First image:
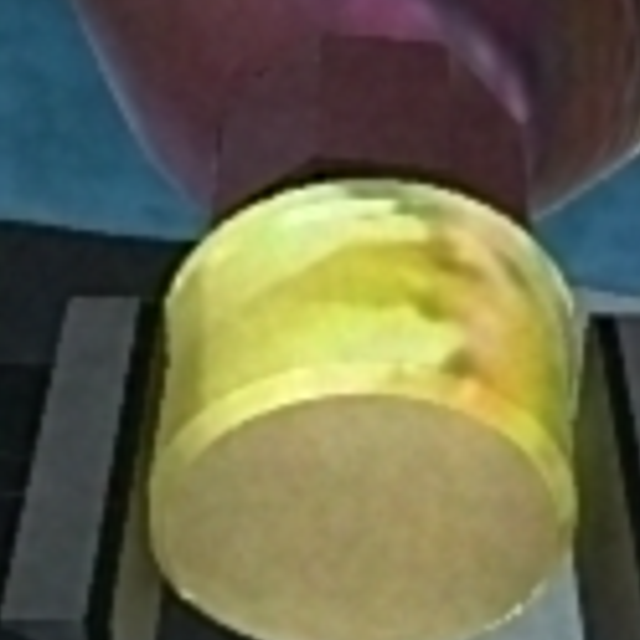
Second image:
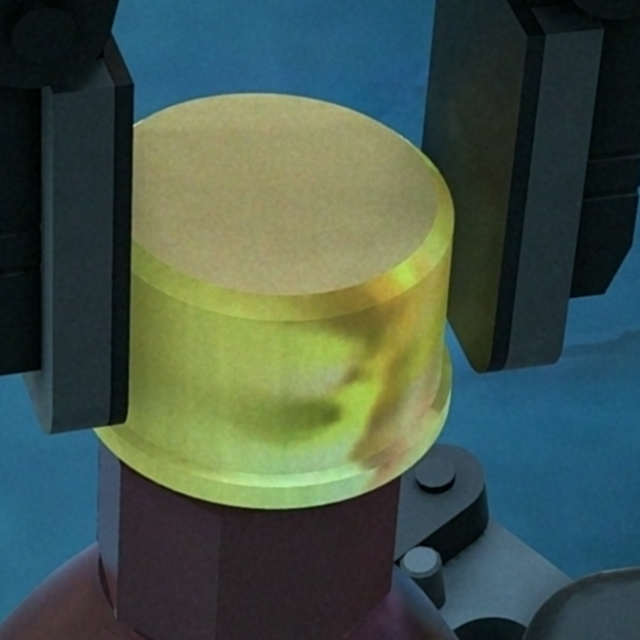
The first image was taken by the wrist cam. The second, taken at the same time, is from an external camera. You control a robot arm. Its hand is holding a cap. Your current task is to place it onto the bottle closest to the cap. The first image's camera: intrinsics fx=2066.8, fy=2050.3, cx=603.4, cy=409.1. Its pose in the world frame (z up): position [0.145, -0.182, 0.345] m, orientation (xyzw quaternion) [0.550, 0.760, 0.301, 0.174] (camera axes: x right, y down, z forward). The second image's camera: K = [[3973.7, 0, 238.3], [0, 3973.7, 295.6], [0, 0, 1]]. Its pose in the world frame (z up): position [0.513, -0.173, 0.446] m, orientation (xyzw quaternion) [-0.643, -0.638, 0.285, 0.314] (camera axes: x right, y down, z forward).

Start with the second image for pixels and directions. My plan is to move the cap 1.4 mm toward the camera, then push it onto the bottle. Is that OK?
Not yet. That move goes the wrong way. Shift the cap 1.4 mm away from the camera. Then guide it straight on.
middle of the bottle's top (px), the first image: x=367, y=293
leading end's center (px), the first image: x=371, y=341
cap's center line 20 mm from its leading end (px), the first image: x=370, y=510
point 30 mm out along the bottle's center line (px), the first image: x=359, y=546
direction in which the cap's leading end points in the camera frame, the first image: [-0.08, -0.65, 0.75]
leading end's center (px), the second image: x=263, y=388
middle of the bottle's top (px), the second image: x=252, y=413
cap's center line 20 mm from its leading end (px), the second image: x=276, y=213
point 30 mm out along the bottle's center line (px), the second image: x=265, y=150
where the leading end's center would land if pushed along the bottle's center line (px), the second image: x=262, y=424
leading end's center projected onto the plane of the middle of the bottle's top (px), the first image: x=372, y=308
